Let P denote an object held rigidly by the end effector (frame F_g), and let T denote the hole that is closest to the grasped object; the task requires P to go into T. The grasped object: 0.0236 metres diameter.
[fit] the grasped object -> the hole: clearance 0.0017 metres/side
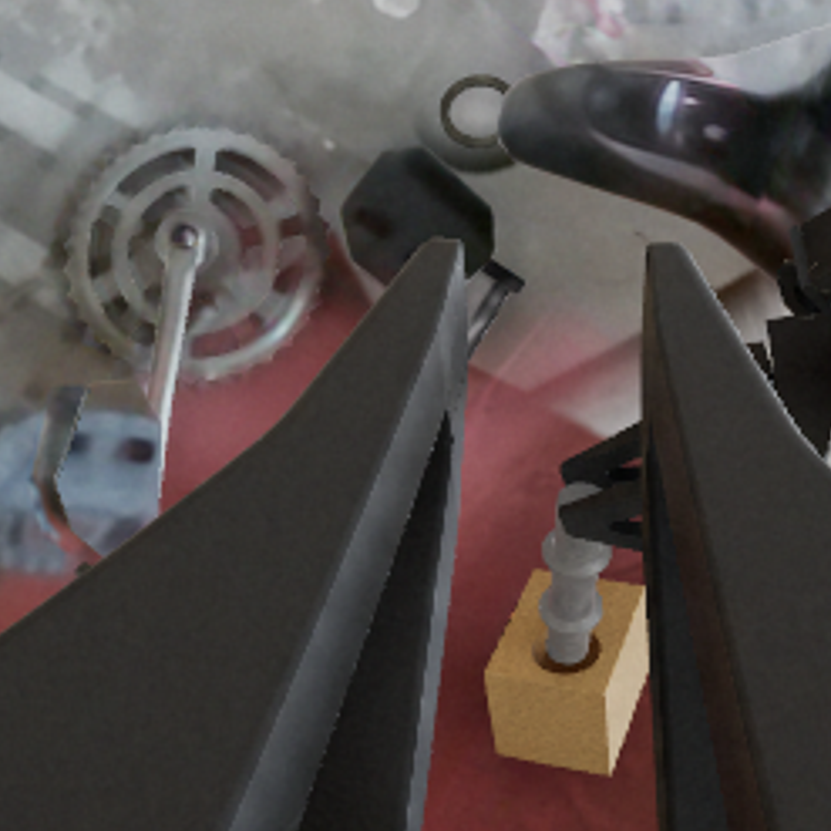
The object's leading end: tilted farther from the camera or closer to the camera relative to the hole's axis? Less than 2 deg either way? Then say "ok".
farther
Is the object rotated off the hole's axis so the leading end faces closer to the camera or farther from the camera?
farther
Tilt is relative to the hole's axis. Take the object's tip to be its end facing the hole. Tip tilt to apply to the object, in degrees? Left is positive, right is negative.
-5°
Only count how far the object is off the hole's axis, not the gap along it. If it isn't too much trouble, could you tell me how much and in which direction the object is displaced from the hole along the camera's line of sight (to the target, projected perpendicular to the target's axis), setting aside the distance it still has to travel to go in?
4 mm toward the camera
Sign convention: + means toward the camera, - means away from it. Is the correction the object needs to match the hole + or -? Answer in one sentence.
The correction is -.
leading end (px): (566, 647)
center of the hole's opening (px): (566, 649)
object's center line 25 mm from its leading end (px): (570, 617)
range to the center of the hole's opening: 53.0 cm
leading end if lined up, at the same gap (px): (565, 640)
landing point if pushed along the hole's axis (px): (567, 656)
